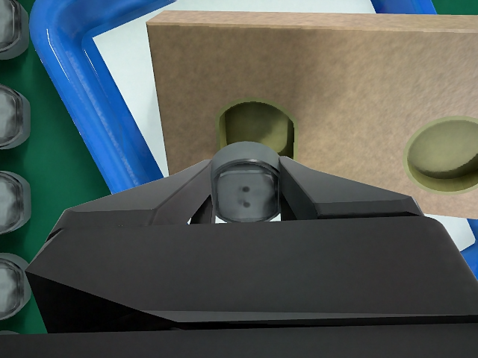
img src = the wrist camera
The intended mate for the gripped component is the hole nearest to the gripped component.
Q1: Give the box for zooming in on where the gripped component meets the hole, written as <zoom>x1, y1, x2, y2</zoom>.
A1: <zoom>160, 60, 320, 220</zoom>
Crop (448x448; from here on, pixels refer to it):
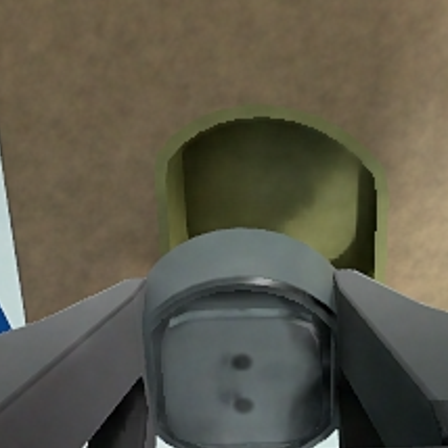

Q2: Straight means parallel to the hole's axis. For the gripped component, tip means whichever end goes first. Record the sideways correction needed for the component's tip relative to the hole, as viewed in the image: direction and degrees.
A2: Right, 12°

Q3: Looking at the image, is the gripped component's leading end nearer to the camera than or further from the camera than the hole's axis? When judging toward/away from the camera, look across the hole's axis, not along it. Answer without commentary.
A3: Further

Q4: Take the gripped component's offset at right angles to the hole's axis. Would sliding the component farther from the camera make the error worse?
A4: Yes
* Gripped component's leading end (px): x=243, y=319
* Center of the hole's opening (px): x=270, y=228
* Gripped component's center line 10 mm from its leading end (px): x=242, y=365
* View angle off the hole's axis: 31 deg
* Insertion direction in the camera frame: [0.24, -0.54, 0.81]
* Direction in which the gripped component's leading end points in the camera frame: [0.02, -0.56, 0.83]
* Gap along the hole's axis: 15.3 mm
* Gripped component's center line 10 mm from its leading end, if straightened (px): x=224, y=363
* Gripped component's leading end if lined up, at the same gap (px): x=244, y=286
